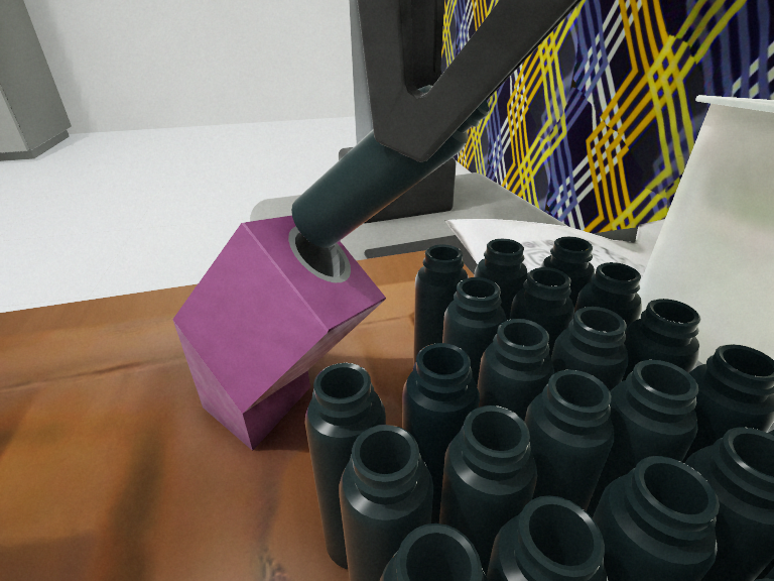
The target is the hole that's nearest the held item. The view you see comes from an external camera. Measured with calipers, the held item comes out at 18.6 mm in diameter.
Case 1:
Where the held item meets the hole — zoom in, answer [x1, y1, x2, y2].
[170, 90, 410, 330]
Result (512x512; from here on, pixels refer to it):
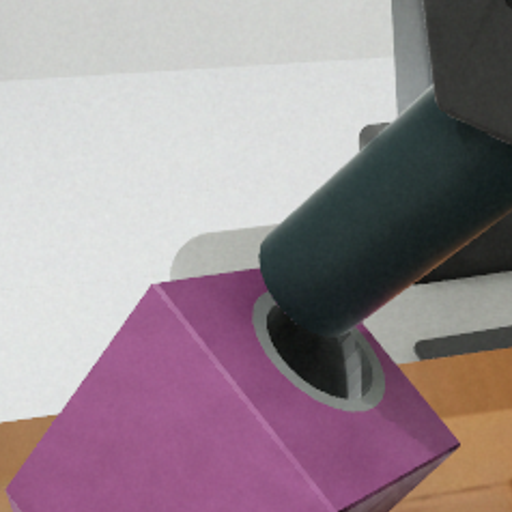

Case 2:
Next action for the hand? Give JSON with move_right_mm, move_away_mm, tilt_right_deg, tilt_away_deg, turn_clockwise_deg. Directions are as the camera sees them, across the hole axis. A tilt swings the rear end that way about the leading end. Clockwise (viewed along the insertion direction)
{"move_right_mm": 7.9, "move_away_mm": -3.4, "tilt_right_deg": -9, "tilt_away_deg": 9, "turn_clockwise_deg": 0}
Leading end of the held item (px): [307, 284]
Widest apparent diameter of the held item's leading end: 126 px
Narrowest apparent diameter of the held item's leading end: 76 px
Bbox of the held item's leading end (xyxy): [255, 230, 355, 339]
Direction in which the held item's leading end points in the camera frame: [-0.70, 0.41, 0.58]
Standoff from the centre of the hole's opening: 5.0 mm
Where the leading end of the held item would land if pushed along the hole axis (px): [289, 306]
